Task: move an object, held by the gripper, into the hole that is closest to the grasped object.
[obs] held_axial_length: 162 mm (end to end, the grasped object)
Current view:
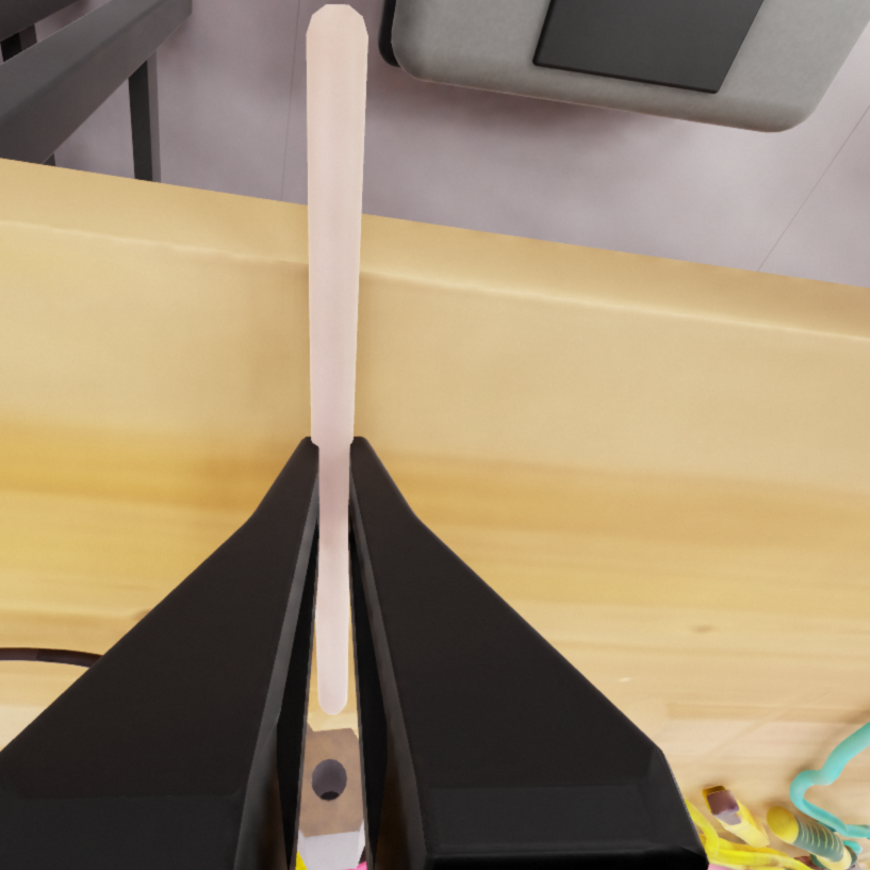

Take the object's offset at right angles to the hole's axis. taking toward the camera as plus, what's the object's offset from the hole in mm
-13.2 mm
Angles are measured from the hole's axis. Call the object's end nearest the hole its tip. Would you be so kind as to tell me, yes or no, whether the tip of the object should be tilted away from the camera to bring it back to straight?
Yes
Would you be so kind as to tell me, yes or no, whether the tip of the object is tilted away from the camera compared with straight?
No
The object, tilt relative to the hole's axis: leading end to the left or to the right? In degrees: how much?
1 degree left
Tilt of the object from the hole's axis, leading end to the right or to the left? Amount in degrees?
1 degree left
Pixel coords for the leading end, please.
[332, 705]
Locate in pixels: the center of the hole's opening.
[329, 779]
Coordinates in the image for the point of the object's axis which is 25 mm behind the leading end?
[333, 652]
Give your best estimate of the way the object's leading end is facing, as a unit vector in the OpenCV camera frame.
[-0.03, 0.84, 0.54]
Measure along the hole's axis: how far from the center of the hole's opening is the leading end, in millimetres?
13.5 mm
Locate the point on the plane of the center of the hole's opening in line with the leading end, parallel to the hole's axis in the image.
[333, 724]
